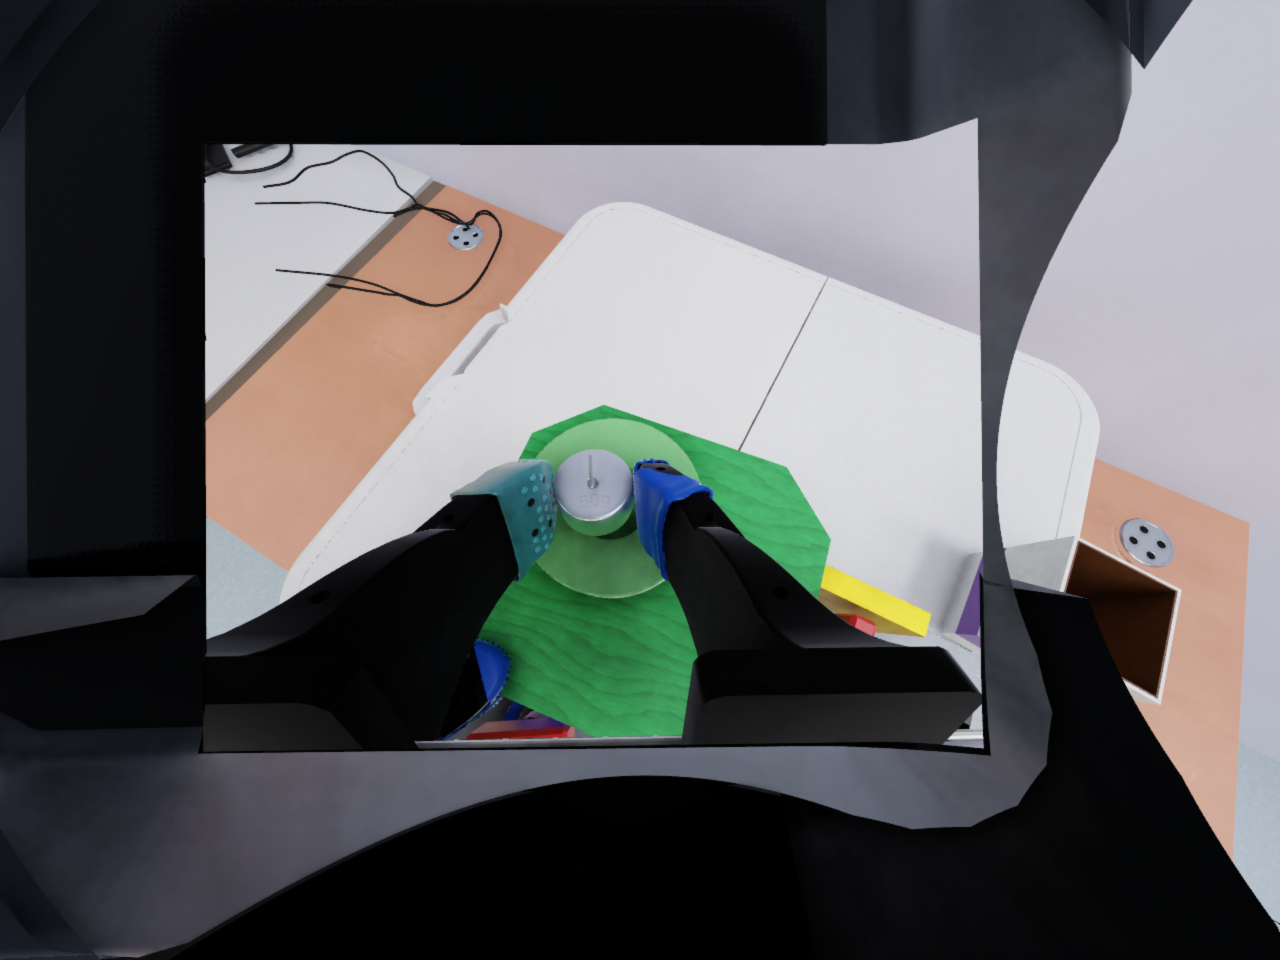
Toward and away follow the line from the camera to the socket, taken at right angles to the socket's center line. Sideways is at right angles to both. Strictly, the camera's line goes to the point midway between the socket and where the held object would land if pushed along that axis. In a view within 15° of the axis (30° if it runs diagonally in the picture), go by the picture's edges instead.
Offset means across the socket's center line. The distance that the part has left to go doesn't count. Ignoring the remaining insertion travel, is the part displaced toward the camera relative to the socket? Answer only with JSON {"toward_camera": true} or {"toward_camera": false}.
{"toward_camera": true}
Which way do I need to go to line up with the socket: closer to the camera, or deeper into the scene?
Deeper into the scene.
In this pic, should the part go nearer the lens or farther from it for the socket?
Farther
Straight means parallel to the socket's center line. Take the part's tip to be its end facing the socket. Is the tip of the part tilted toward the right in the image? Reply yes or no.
no
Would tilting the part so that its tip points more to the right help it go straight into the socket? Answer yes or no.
yes
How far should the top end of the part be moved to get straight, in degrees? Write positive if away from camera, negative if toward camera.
-7°
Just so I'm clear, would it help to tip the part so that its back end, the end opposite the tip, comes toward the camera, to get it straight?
Yes
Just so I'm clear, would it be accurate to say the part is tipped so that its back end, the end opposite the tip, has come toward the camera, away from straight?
No
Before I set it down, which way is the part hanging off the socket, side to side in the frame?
Left
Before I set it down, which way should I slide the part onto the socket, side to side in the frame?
Right
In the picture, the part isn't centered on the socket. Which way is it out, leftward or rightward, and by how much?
Leftward, 4.6 mm
